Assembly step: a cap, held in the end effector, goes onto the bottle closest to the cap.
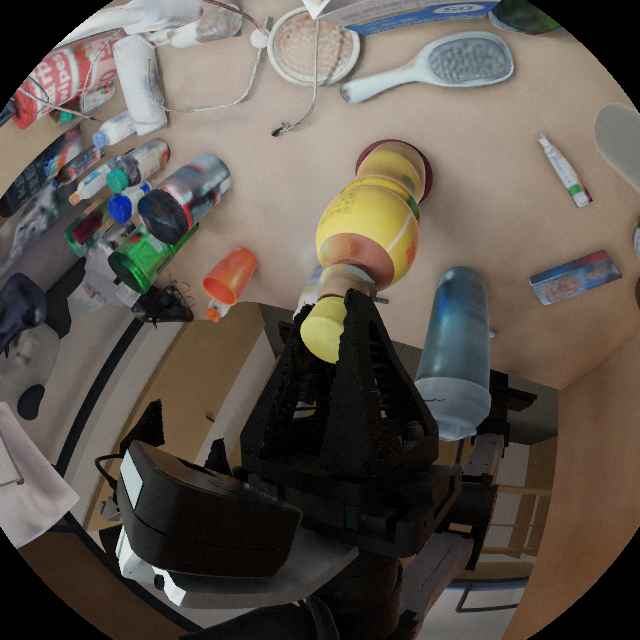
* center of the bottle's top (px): (338, 309)
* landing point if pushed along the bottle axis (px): (344, 312)
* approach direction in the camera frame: [0.35, -0.78, 0.52]

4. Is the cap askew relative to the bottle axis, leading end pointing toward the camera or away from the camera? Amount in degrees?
away, 11°

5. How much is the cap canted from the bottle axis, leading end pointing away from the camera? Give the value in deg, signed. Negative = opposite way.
11
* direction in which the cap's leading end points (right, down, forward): [0.44, -0.61, 0.66]
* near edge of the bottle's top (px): (344, 294)

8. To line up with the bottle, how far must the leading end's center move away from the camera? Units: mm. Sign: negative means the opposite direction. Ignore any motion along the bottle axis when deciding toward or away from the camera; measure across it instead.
-0.9
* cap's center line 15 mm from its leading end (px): (328, 340)
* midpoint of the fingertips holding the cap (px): (334, 300)

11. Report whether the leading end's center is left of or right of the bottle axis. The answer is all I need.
right

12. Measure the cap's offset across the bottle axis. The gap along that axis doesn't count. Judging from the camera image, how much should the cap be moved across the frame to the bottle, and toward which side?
3.3 mm toward the left

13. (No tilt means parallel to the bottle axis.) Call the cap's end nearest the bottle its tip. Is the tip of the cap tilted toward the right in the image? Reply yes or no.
yes
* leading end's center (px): (340, 321)
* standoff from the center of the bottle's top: 5.9 mm
